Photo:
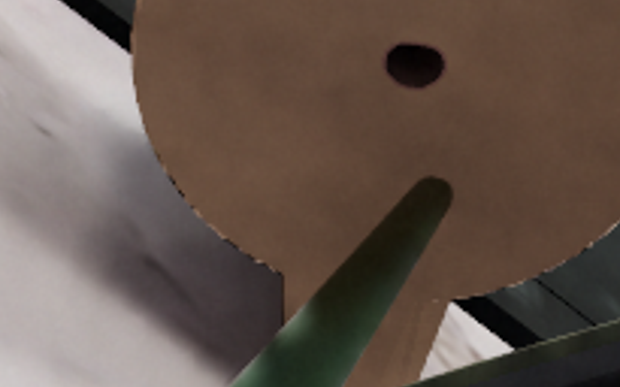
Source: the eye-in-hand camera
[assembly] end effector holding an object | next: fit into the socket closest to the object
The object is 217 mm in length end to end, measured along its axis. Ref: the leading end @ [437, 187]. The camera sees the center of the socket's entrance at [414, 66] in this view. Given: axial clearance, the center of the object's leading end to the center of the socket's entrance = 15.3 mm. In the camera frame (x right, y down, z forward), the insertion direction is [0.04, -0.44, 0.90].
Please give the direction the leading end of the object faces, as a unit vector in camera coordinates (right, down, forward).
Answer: [0.31, -0.27, 0.91]
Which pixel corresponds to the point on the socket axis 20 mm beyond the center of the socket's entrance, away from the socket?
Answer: [424, 188]
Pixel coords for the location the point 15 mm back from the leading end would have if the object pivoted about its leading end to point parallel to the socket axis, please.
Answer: [448, 296]
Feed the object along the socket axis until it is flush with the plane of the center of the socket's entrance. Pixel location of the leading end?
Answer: [429, 95]
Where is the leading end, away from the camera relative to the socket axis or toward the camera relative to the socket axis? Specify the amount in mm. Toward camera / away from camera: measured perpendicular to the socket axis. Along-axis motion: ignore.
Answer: Away, 3 mm
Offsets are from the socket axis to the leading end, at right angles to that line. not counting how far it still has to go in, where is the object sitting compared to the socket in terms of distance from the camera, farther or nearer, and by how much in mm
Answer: farther, 3 mm
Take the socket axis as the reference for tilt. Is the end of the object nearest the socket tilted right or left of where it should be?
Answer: right
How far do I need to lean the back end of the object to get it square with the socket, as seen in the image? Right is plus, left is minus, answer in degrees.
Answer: 15°
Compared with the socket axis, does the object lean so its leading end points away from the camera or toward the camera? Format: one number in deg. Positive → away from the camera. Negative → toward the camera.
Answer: +11
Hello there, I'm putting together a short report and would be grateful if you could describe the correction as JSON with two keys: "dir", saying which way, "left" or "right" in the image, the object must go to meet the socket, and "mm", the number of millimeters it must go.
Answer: {"dir": "left", "mm": 1}
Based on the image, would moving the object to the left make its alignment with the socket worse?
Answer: No
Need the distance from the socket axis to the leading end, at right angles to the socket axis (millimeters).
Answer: 3 mm
